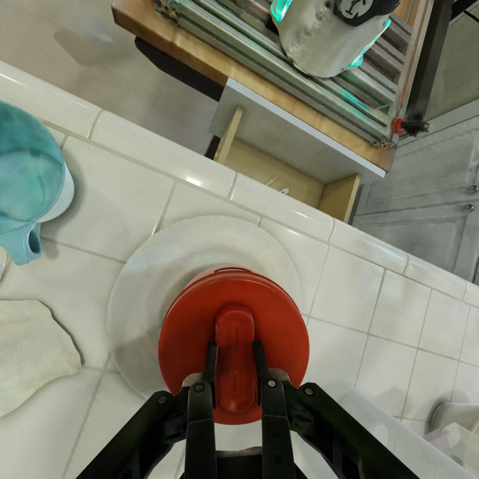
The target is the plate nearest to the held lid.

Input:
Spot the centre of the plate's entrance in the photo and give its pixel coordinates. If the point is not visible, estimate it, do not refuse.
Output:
(219, 311)
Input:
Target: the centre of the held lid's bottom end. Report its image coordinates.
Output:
(231, 321)
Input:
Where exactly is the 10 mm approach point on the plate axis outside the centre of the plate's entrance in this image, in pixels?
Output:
(221, 314)
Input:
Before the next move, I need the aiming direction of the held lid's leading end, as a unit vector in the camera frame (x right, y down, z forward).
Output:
[-0.07, -0.04, 1.00]
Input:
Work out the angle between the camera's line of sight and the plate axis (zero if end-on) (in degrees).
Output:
22
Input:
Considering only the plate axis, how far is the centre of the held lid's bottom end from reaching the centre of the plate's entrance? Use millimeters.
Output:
Can't tell exactly from this far: about 0 to 20 mm. A closer look would help.
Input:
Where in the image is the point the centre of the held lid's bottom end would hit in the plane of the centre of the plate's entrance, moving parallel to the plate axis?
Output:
(227, 316)
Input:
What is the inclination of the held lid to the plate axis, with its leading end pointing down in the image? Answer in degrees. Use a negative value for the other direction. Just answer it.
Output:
-3
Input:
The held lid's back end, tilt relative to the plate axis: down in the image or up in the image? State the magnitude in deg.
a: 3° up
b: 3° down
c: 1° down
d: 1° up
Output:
b
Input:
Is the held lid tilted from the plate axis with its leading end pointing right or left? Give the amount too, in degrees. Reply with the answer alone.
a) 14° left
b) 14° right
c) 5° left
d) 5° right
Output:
b
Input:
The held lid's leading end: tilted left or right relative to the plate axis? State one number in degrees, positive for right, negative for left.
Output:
+14
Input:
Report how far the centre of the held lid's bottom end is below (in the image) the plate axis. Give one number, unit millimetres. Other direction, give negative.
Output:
+7
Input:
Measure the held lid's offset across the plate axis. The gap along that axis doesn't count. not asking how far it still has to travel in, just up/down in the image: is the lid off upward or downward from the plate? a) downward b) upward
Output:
a
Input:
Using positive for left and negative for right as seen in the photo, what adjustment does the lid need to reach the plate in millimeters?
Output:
+10 mm
